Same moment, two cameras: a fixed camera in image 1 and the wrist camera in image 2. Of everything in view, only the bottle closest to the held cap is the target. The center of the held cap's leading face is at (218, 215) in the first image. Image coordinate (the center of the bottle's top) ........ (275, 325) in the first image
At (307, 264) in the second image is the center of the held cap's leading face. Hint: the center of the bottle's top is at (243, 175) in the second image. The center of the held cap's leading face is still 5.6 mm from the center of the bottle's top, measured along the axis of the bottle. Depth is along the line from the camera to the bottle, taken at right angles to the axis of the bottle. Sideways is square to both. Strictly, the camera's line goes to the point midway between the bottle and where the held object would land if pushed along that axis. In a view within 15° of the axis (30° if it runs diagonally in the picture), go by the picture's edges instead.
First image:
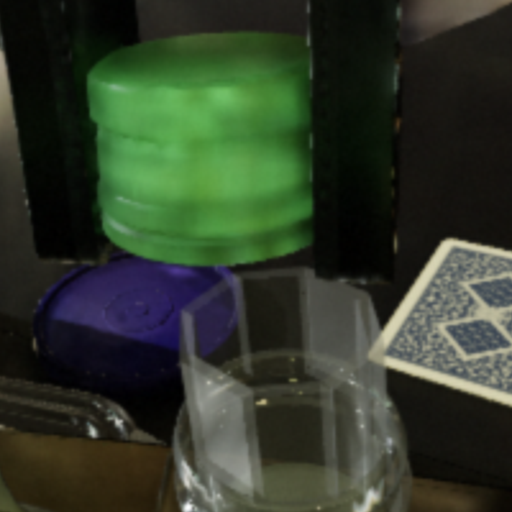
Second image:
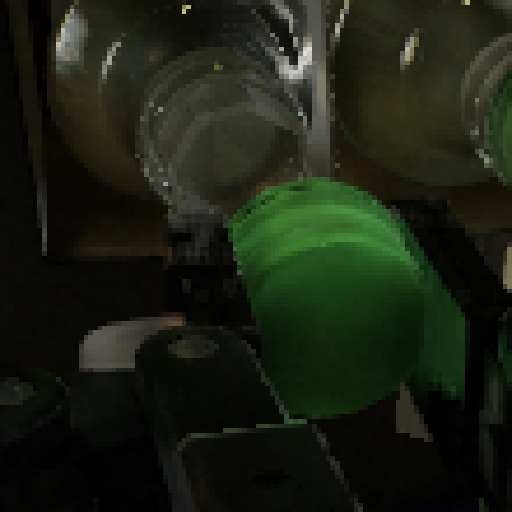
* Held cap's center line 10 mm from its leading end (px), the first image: (213, 126)
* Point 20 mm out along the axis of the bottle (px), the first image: (259, 141)
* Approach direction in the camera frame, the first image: [0.15, 0.87, 0.47]
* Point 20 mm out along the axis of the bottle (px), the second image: (269, 222)
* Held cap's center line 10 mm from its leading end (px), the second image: (321, 303)
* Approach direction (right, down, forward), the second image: [-0.06, -0.24, 0.97]
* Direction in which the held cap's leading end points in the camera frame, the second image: [-0.05, -0.39, 0.92]
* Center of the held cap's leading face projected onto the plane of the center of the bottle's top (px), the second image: (298, 249)
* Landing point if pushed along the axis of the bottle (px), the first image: (224, 258)
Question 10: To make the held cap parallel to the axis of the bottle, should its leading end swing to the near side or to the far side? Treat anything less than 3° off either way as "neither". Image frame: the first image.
Far side
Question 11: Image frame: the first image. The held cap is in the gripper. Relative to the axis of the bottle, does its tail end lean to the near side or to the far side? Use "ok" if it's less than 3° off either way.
Far side
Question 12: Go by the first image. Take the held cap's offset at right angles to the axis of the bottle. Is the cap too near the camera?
No
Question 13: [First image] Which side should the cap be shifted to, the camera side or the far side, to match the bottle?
The camera side, 12 mm.
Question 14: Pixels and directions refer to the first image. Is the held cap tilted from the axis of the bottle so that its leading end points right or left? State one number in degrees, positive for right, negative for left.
-3
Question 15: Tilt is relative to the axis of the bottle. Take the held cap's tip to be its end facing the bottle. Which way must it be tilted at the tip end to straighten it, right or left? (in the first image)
right
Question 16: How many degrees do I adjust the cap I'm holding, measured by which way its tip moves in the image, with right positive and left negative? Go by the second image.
-5°
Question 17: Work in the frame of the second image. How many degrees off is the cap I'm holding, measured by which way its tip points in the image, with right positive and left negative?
5°
